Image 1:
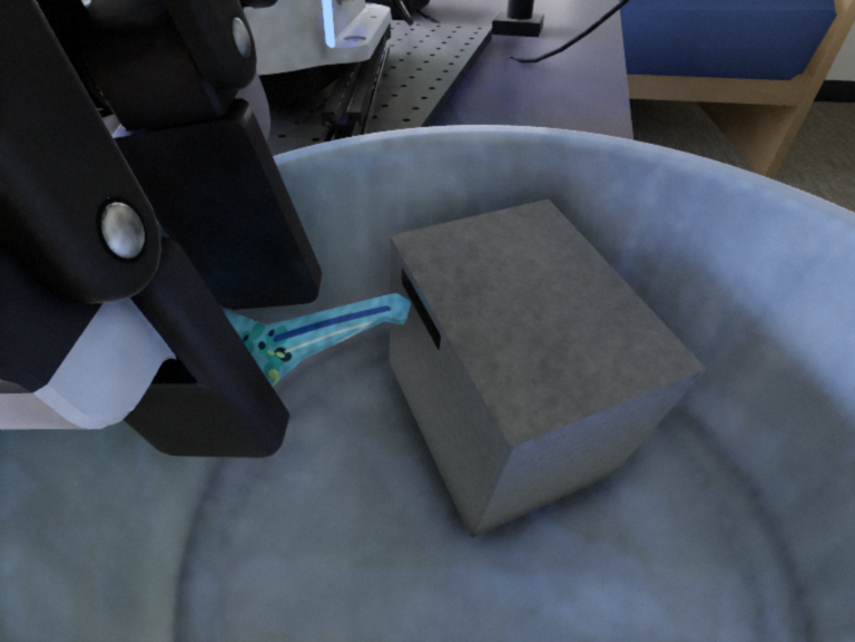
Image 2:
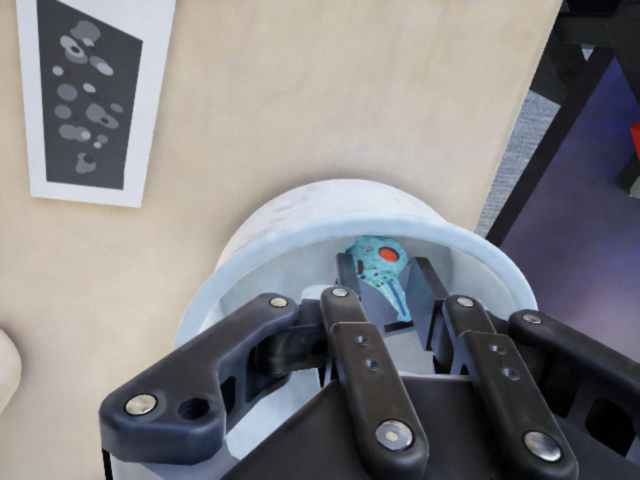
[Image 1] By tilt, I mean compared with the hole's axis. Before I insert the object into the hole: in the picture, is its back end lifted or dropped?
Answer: Dropped
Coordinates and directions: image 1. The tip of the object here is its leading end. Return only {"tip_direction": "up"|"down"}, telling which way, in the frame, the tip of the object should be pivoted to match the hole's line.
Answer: {"tip_direction": "down"}
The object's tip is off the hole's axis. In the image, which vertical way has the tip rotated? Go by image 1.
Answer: Up
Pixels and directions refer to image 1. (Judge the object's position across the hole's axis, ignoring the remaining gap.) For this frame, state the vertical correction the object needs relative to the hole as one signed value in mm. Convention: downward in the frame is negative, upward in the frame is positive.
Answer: -1.6 mm
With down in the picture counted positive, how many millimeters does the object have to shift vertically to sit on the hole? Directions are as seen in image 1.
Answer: 1.6 mm
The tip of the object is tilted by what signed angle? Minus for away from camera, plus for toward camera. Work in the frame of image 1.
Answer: -7°
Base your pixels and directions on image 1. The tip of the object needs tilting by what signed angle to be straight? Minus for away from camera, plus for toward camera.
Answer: +7°
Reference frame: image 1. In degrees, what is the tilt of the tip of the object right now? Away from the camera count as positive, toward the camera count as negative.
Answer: +7°
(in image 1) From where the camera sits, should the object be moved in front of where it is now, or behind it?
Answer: in front
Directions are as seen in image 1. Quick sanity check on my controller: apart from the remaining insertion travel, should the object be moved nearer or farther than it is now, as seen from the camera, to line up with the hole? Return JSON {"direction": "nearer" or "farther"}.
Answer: {"direction": "nearer"}
